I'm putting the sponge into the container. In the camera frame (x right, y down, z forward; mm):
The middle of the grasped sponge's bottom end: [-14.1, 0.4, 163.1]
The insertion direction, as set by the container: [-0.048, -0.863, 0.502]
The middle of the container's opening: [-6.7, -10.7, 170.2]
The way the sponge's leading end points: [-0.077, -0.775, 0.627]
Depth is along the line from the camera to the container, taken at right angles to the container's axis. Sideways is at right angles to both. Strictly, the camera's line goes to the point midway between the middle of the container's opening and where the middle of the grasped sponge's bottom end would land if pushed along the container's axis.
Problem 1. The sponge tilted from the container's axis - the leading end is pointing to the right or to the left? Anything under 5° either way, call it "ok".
ok

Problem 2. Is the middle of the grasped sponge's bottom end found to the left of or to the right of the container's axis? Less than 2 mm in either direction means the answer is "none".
left

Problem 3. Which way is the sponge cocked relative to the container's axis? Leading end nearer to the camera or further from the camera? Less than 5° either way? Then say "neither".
further
